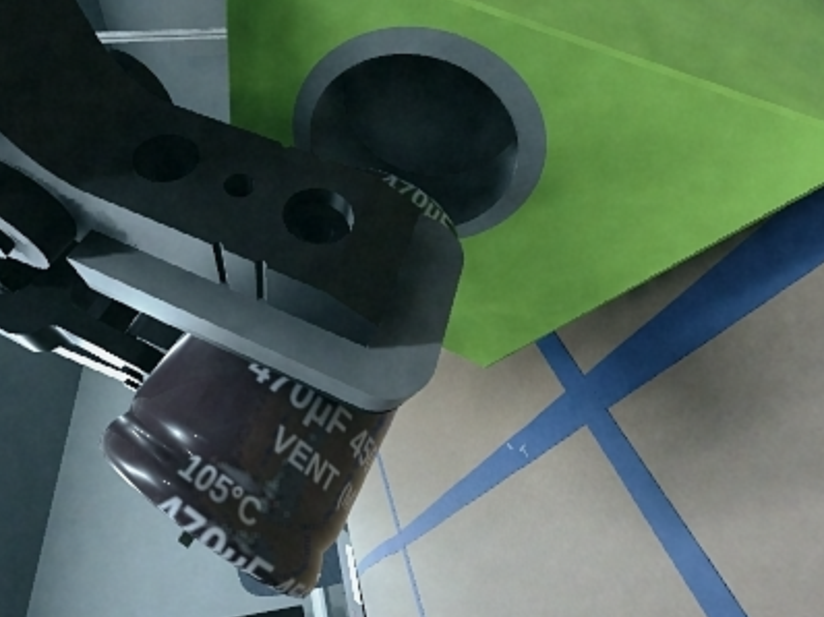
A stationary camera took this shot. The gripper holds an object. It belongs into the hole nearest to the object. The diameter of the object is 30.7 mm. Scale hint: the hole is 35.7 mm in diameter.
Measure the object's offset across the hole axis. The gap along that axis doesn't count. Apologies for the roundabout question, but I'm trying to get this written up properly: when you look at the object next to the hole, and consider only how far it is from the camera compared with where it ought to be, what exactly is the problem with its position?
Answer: It's too far from the camera
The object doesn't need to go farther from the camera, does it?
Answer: No, it doesn't.
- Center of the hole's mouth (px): (402, 158)
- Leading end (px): (376, 235)
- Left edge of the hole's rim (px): (310, 122)
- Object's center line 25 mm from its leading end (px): (305, 348)
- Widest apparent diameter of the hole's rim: 211 px
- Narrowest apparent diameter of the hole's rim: 173 px
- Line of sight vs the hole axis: 40.2 degrees
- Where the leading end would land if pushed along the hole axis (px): (396, 191)
